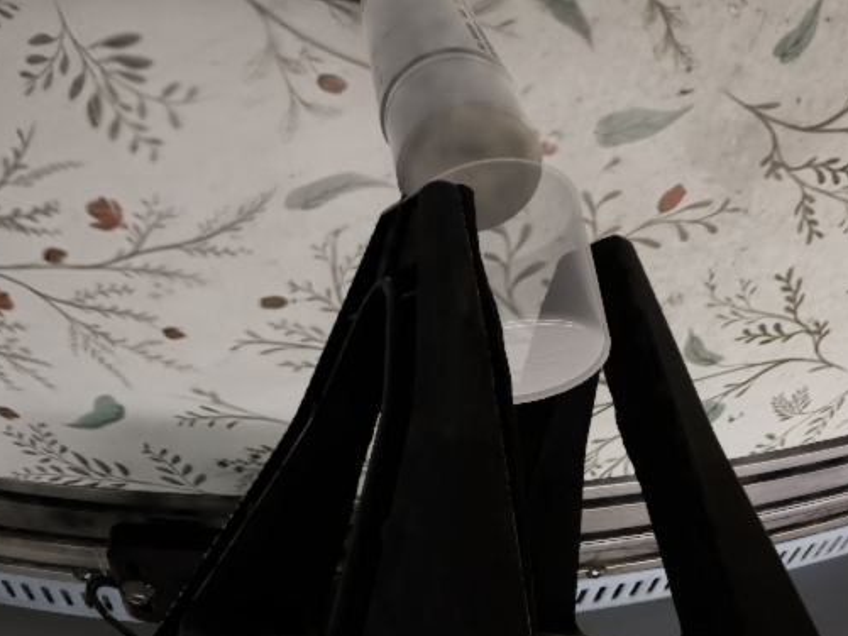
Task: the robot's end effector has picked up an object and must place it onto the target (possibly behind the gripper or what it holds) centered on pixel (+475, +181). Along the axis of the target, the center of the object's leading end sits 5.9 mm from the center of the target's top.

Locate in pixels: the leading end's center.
[492, 215]
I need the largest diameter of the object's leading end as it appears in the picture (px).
175
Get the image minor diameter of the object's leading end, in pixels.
104
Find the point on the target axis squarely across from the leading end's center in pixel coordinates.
[483, 202]
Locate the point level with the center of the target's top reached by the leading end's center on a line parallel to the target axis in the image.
[484, 194]
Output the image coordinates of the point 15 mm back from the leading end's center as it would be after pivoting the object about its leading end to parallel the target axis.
[516, 277]
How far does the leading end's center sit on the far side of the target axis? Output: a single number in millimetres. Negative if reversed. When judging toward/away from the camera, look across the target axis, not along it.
2.9
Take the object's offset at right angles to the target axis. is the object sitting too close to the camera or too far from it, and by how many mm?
too far from the camera, 2.9 mm
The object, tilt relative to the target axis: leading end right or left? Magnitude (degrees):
9° right
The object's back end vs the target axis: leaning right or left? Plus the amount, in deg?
9° left
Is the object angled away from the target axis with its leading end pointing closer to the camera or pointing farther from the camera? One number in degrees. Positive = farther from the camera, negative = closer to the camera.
-17
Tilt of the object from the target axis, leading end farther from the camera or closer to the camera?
closer
